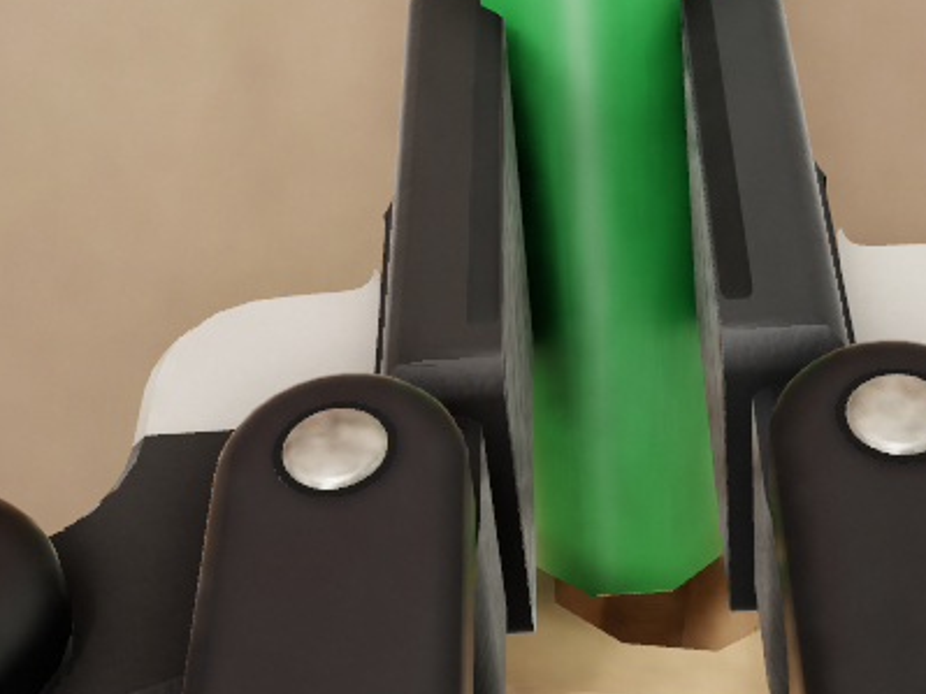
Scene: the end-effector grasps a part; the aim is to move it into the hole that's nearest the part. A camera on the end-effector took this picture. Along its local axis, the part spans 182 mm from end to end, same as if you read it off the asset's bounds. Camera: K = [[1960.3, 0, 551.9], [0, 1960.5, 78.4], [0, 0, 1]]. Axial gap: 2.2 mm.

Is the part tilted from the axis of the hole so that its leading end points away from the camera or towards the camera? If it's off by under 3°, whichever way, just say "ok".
Away
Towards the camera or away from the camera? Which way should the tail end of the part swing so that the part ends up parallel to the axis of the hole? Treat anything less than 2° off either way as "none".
Away
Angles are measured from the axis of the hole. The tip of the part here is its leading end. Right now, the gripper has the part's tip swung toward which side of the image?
Right
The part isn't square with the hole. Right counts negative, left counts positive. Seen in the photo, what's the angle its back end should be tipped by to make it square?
-9°
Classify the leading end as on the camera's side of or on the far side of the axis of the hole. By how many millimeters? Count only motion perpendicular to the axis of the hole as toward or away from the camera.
Far side, 2.7 mm
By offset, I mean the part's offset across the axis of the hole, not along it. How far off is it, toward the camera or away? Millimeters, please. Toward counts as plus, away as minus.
-2.7 mm
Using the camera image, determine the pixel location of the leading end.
[627, 536]
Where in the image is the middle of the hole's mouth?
[661, 588]
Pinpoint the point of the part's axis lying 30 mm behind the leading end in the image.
[602, 156]
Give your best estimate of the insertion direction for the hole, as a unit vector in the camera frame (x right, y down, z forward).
[-0.11, 0.96, 0.26]
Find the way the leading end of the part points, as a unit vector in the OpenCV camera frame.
[0.07, 0.92, 0.38]
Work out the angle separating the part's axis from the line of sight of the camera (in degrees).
55°
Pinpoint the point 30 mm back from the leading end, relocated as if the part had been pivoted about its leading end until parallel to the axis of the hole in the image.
[679, 138]
